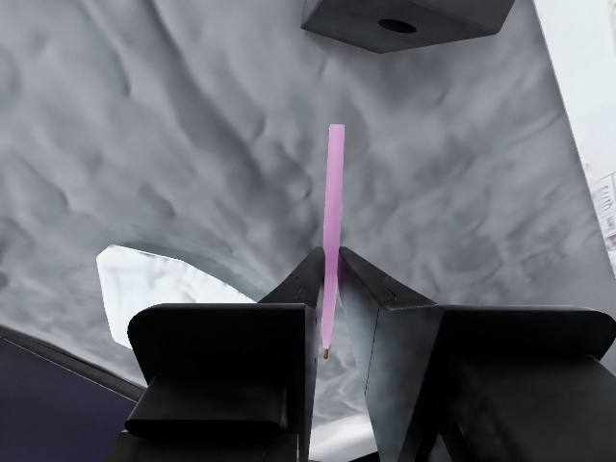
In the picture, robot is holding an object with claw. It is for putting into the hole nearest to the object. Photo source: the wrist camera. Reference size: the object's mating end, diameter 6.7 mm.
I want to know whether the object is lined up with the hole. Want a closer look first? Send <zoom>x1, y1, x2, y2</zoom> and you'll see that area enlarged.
<zoom>220, 0, 520, 300</zoom>
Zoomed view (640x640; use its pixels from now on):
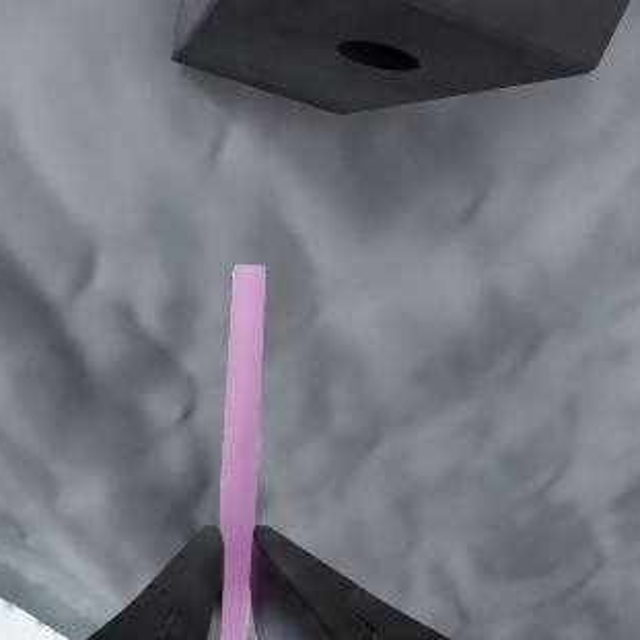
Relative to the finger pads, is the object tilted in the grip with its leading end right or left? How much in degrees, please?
0°
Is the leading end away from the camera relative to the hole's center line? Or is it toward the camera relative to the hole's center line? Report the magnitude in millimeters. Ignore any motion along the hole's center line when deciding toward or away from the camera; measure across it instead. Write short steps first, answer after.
Leading end at (249, 265), hole at (377, 56)
Gap along the axis ≈ 29.8 mm
Pushed straight in, it lands at (311, 35)
Its miss has a component of 4.5 px toward the camera
Scale that way ≈ 2.07 px/mm
Offset = 4.5 / 2.07 = 2.2 mm
=> 2.2 mm toward
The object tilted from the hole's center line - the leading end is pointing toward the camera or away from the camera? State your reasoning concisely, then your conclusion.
If it were straight, the object would be seen about 96° from end-on
It's seen about 90° from end-on
Its back end leans 96 - 90 = 6° toward the camera, so its leading end points away from the camera
=> Away
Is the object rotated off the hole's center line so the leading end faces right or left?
Left
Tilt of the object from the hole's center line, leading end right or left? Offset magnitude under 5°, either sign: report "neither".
Left
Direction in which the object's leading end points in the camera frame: [0.00, -0.91, -0.41]
